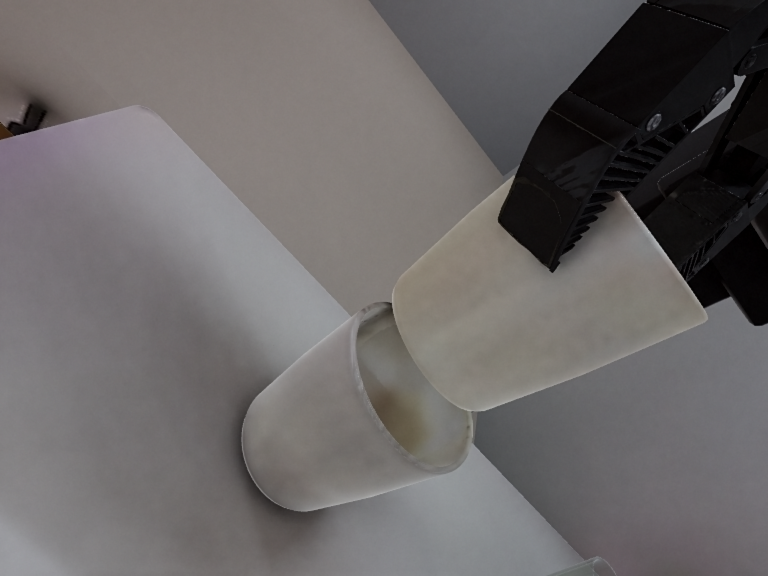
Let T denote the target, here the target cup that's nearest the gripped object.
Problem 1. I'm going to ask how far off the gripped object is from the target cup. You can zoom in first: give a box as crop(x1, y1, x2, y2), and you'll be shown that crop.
crop(240, 146, 670, 576)
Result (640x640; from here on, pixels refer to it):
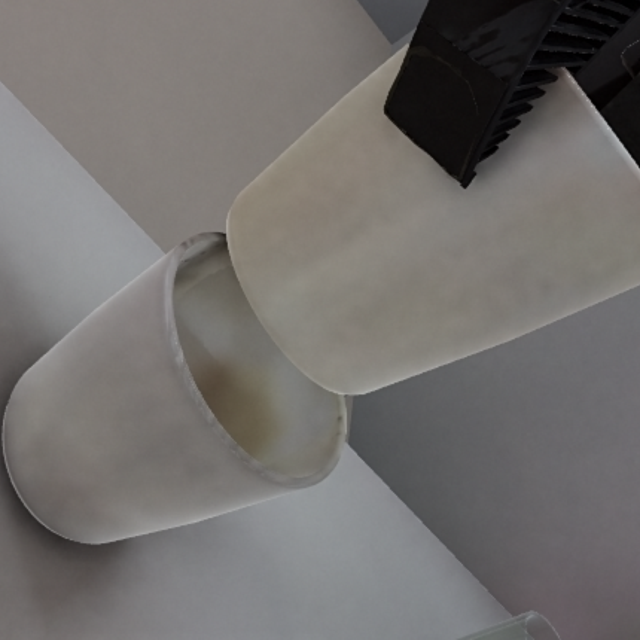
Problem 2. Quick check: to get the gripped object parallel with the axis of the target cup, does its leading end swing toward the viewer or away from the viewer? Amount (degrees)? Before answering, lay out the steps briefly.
Leading end at [296, 293]
50 mm back along its center line: [443, 202]
If it were straight, that would be at [444, 209]
The difference has a component of 2.9 px away from the viewer
At about 0.96 px/mm, that's 2.9 / 0.96 = 3.0 mm
Its rear end leans asin(3.0 / 50) = 3° that way, so its leading end points toward the viewer
So: 3 degrees away
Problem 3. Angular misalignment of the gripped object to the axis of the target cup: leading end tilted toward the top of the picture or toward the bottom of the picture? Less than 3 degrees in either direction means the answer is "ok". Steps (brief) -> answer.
Leading end at [296, 293]
50 mm back along its center line: [443, 202]
If it were straight, that would be at [444, 209]
The difference has a component of 7.3 px toward the top of the picture
At about 3.83 px/mm, that's 7.3 / 3.83 = 1.9 mm
Its rear end leans asin(1.9 / 50) = 2° that way, so its leading end points toward the bottom of the picture
So: ok
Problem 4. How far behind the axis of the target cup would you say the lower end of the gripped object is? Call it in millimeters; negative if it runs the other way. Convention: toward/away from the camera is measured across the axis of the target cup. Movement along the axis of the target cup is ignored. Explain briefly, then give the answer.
Leading end at [296, 293], target cup at [265, 348]
Gap along the axis ≈ 17.2 mm
Pushed straight in, it lands at [253, 317]
Its miss has a component of 4.0 px away from the viewer
Scale that way ≈ 1.7 px/mm
Offset = 4.0 / 1.7 = 2.4 mm
So: 2.4
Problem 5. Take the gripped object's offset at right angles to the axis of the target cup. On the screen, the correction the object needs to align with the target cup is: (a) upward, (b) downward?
(b) downward
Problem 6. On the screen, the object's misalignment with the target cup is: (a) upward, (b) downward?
(a) upward
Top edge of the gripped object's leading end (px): [240, 201]
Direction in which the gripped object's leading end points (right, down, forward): [-0.73, 0.53, 0.43]
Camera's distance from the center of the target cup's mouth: 22.0 cm
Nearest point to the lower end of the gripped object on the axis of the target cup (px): [309, 324]
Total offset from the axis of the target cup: 10.0 mm
